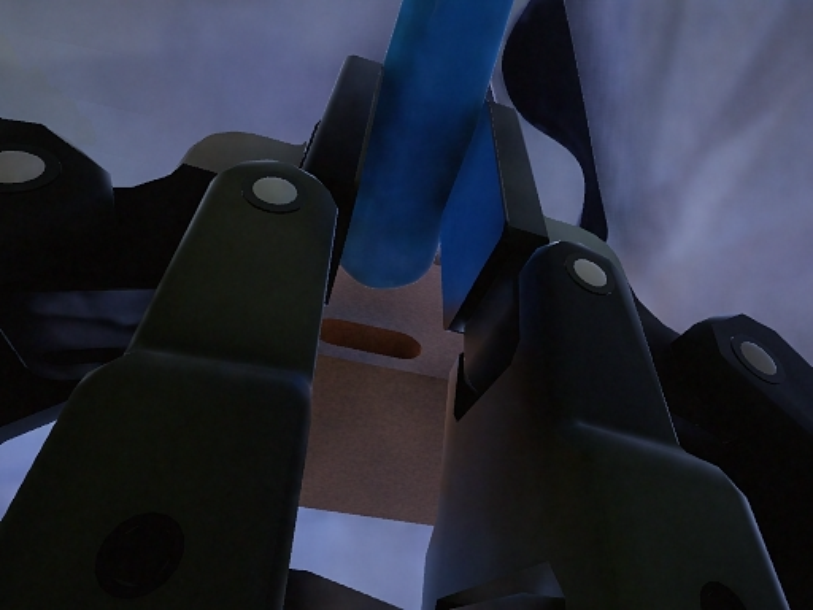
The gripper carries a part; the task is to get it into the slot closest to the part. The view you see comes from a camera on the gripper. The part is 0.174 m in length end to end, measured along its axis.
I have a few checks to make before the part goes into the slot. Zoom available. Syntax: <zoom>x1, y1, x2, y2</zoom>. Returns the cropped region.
<zoom>80, 0, 570, 490</zoom>
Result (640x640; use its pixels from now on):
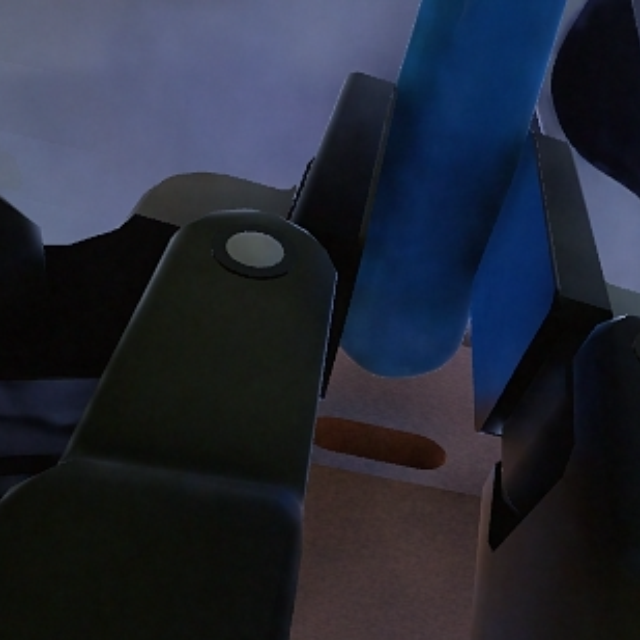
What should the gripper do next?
Tilt the part's tail end 15° away from the viewer, pivoting on its leading end. Shift the part 2.3 mm to the right and 14.1 mm toward the viewer. Then guide it straight in.
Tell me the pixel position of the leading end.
[381, 372]
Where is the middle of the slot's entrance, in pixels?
[376, 442]
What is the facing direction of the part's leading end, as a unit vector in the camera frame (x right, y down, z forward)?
[-0.27, 0.67, 0.69]
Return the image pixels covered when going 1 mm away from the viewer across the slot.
3.3
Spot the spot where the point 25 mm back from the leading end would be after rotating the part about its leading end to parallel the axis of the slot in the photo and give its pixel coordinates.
[415, 242]
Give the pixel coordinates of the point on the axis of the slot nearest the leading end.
[383, 414]
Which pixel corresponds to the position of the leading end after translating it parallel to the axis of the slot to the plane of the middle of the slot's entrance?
[374, 398]
